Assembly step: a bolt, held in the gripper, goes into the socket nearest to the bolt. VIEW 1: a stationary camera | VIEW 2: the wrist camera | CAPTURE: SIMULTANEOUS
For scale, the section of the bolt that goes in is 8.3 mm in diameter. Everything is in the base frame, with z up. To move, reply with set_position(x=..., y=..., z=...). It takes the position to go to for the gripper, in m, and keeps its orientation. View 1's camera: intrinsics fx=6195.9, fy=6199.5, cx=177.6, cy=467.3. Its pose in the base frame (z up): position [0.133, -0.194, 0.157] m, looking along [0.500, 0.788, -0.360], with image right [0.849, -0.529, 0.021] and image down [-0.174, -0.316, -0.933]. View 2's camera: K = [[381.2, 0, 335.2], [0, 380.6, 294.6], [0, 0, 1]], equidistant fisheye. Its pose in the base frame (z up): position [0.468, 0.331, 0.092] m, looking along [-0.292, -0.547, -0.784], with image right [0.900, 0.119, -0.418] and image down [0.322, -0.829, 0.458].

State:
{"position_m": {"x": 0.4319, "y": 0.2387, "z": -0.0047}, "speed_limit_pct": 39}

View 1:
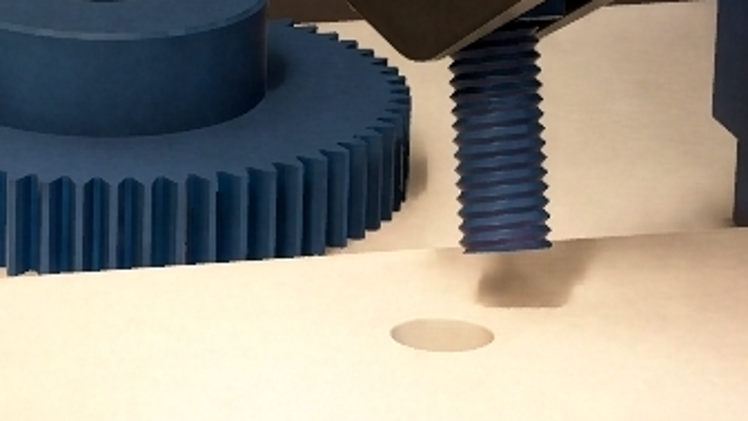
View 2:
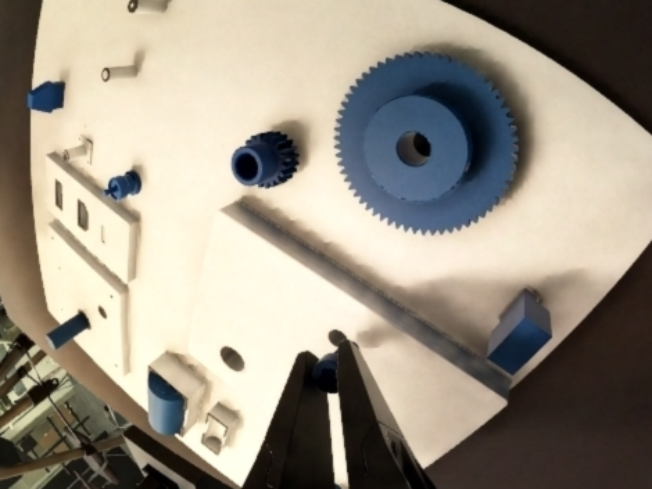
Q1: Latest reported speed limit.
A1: 39%
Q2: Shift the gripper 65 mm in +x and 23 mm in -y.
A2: set_position(x=0.4969, y=0.2157, z=-0.0047)
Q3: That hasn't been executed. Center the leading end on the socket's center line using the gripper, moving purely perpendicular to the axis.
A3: set_position(x=0.4240, y=0.2366, z=-0.0047)
